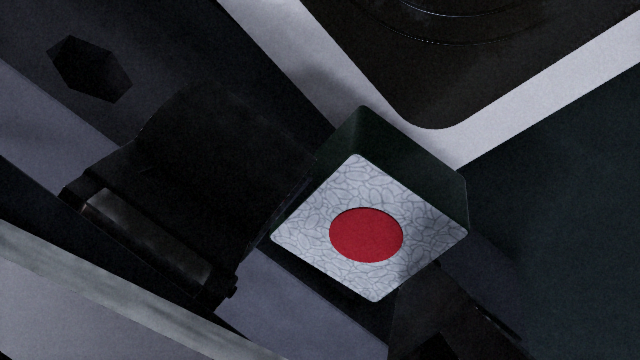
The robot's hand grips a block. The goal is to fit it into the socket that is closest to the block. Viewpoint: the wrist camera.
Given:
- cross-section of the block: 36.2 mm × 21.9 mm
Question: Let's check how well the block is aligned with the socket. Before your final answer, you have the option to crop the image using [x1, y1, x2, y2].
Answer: [200, 90, 470, 360]
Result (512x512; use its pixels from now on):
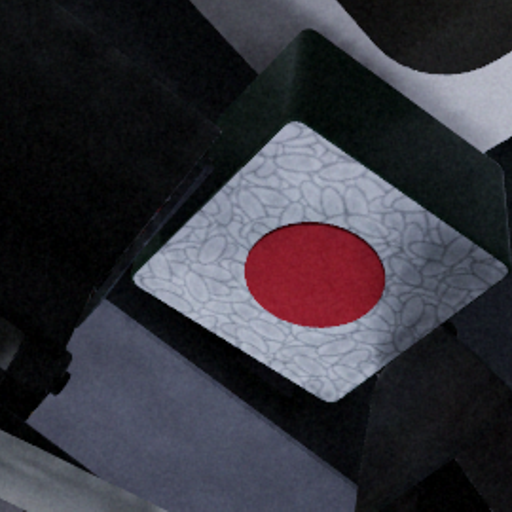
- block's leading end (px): [240, 294]
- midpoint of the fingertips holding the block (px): [292, 271]
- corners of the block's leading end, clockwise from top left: [153, 185], [339, 306], [331, 407], [124, 280]
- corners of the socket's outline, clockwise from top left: [132, 163], [307, 301], [291, 402], [93, 253]
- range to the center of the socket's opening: 17.2 cm
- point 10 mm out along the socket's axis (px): [252, 244]
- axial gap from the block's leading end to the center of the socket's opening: 4.7 mm
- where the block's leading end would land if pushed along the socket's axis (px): [220, 310]
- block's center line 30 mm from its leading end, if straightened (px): [386, 178]
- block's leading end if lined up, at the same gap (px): [229, 263]
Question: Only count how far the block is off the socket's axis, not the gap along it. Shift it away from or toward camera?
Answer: Away
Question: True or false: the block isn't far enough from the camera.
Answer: True
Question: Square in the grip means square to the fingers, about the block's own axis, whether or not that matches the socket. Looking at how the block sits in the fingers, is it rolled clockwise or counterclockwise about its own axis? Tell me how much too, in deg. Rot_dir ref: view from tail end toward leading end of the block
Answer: counterclockwise, 10.0 degrees
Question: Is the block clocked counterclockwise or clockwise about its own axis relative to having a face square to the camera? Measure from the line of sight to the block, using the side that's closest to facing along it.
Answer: counterclockwise
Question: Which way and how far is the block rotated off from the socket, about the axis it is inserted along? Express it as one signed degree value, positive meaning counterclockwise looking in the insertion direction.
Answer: +3.7°
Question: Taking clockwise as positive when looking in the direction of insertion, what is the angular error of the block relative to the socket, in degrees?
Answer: -3.7°
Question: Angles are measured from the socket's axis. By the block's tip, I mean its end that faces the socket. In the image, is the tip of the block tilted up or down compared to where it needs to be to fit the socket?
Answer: down
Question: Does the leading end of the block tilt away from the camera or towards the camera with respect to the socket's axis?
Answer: away
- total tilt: 4.0 degrees
